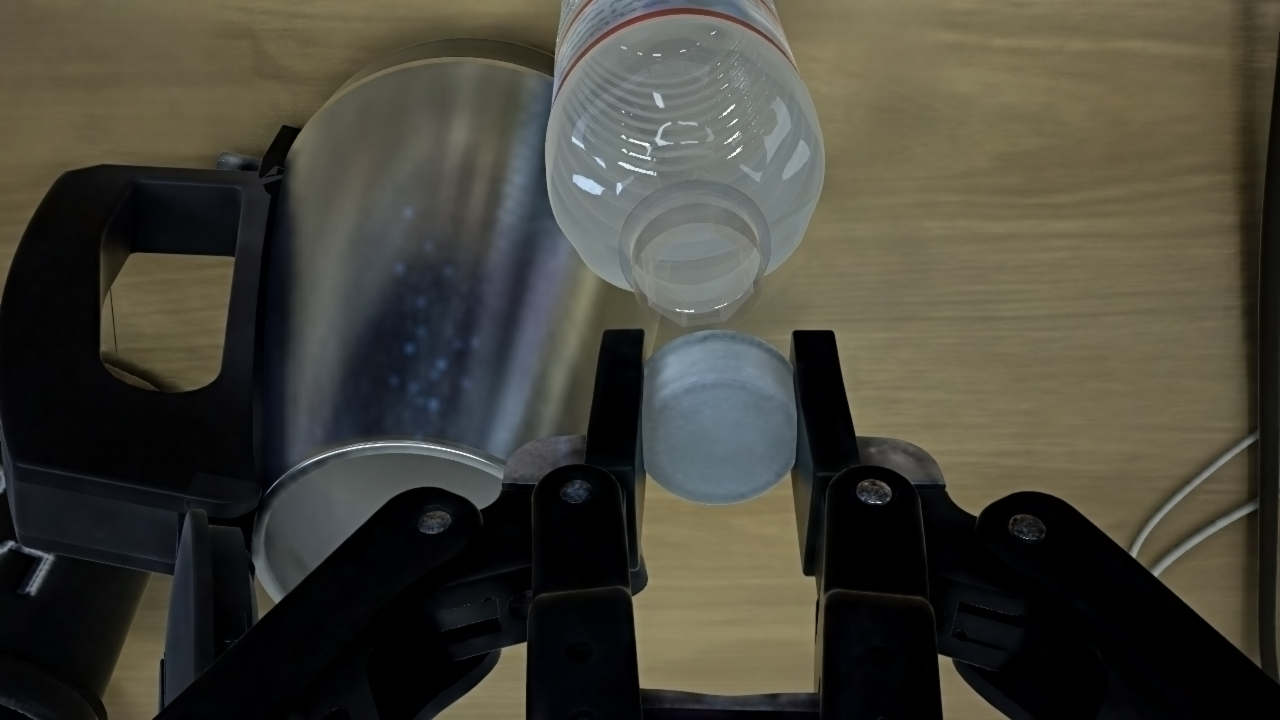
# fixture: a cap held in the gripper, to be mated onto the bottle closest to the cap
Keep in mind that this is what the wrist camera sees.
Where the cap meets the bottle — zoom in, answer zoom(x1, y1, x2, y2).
zoom(540, 100, 950, 510)
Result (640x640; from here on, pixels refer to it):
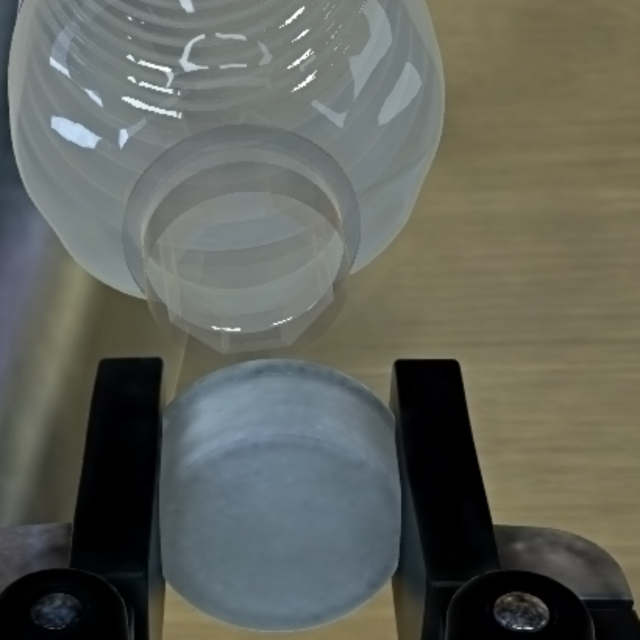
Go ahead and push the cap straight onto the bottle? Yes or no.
No. Tilt the cap's rear end 3° right and 4° away from the camera, pivoting on its leading end. Move the cap 4.4 mm toward the camera. Then slide it straight on.
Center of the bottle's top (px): (247, 282)
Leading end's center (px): (275, 470)
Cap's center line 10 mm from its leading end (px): (277, 526)
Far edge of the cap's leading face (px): (288, 573)
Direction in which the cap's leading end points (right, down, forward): [0.04, -0.55, 0.84]
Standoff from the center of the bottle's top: 30.9 mm
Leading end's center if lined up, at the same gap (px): (267, 439)
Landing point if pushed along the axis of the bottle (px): (254, 312)
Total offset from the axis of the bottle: 4.4 mm
